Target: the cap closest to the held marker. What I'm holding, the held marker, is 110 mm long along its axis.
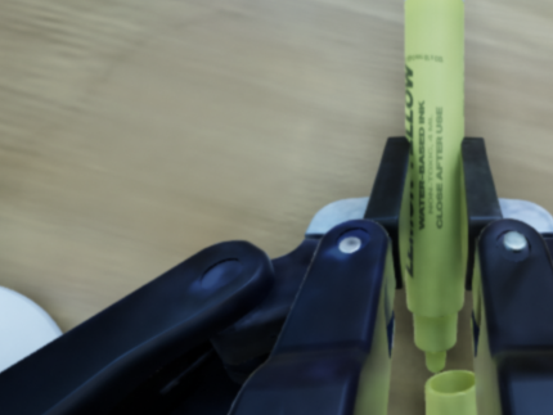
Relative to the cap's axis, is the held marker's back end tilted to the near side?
yes

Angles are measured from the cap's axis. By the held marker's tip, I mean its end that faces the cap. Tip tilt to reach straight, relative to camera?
12.6° toward the camera.

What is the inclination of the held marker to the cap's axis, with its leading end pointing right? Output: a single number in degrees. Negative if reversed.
-3.7

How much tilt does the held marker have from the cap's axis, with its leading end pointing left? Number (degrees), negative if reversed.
3.7

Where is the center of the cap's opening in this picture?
[453, 381]

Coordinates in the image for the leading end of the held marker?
[435, 373]

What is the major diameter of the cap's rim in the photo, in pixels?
46 px

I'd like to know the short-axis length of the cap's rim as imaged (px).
21 px

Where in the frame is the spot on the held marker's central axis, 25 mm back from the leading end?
[435, 283]

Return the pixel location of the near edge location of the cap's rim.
[454, 392]

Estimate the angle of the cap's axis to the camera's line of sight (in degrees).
69.0°

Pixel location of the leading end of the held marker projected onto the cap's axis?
[452, 371]

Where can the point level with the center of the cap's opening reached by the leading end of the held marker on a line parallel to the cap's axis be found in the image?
[436, 383]
